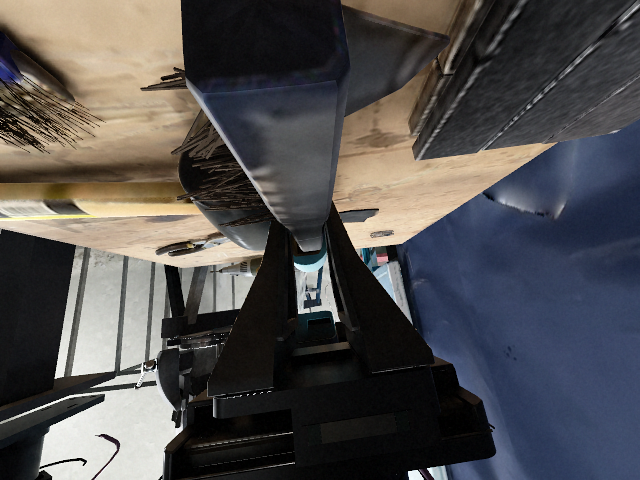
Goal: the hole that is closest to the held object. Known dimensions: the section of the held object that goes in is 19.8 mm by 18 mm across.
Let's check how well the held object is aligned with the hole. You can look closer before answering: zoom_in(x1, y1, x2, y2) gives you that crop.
zoom_in(260, 170, 360, 270)
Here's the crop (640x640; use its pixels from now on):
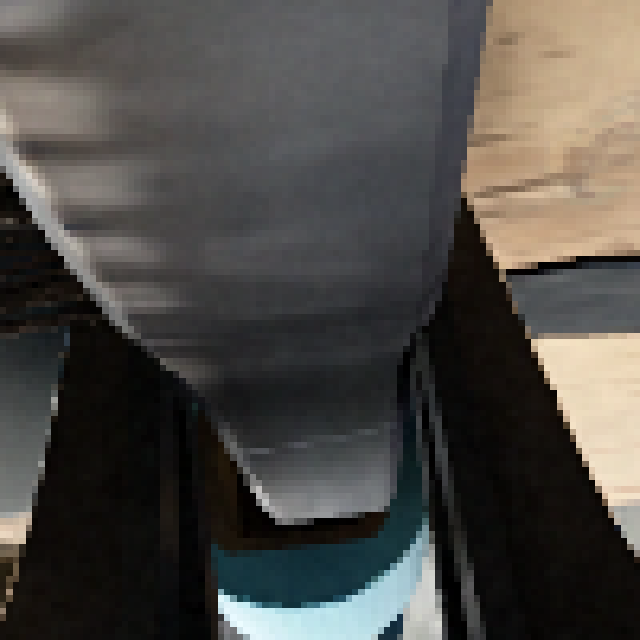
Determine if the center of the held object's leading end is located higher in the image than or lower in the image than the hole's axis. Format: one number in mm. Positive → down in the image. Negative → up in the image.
0.5
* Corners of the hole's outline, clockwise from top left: (210, 407), (358, 391), (373, 523), (222, 540)
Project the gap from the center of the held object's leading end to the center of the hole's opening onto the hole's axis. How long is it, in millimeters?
Unclear when looking along the axis: about 0 to 19 mm. A side view would help.
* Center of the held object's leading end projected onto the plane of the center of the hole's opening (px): (326, 467)
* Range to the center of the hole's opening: 22.1 cm
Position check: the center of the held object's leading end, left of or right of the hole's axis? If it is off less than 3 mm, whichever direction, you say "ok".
Right
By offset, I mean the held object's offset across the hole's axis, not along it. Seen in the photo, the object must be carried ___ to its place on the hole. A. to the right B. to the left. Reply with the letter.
B
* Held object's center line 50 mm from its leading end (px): (310, 389)
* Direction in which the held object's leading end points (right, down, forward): [-0.01, 0.17, 0.99]
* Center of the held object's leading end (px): (325, 458)
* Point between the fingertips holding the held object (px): (282, 241)
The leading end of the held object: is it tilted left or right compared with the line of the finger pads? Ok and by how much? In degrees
0°
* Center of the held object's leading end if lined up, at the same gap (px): (288, 455)
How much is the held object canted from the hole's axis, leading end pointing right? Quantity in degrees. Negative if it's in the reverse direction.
-1
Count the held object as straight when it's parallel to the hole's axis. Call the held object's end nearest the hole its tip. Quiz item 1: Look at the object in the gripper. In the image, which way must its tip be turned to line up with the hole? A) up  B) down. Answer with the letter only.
B
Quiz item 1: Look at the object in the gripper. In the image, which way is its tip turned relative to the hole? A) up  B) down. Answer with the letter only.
A
